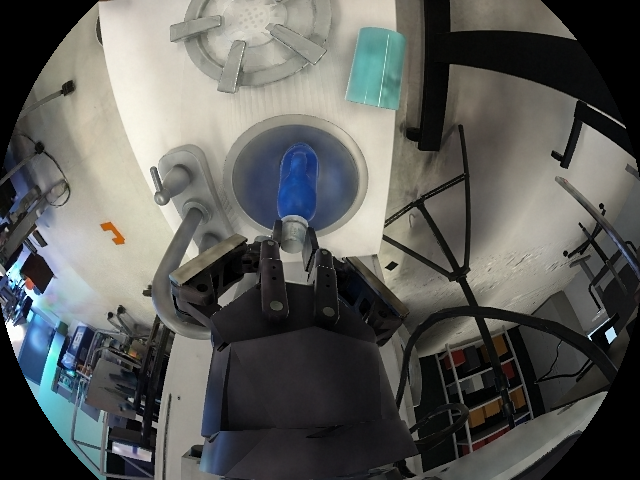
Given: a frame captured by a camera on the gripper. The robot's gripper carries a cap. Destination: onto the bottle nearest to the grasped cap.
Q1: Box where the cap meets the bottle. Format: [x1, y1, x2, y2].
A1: [240, 170, 340, 270]
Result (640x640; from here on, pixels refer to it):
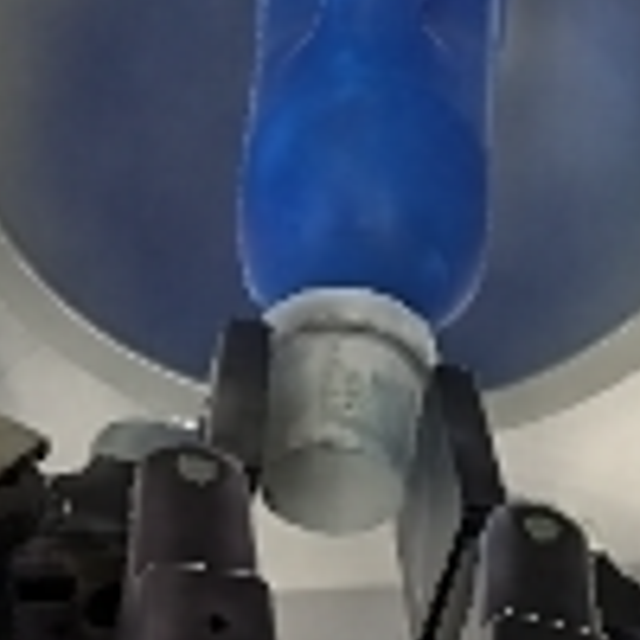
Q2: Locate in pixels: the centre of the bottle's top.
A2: (362,277)
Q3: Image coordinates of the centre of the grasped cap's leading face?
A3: (344,352)
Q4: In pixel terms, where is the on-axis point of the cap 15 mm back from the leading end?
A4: (336,436)
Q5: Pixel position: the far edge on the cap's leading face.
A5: (341,413)
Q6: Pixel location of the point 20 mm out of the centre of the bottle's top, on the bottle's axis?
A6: (357,366)
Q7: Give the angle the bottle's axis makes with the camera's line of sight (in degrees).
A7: 36.9
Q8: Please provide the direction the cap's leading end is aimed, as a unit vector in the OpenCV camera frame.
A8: [-0.01, -0.77, 0.64]
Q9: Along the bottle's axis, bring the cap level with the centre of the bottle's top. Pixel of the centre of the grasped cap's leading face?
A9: (348,277)
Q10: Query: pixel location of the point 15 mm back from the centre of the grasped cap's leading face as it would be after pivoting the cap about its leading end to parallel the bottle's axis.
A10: (339,427)
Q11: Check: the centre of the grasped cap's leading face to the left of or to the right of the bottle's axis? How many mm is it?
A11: 2 mm left
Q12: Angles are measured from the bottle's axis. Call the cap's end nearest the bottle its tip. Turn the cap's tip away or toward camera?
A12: away
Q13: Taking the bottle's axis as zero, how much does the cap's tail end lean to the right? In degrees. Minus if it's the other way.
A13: -1.5
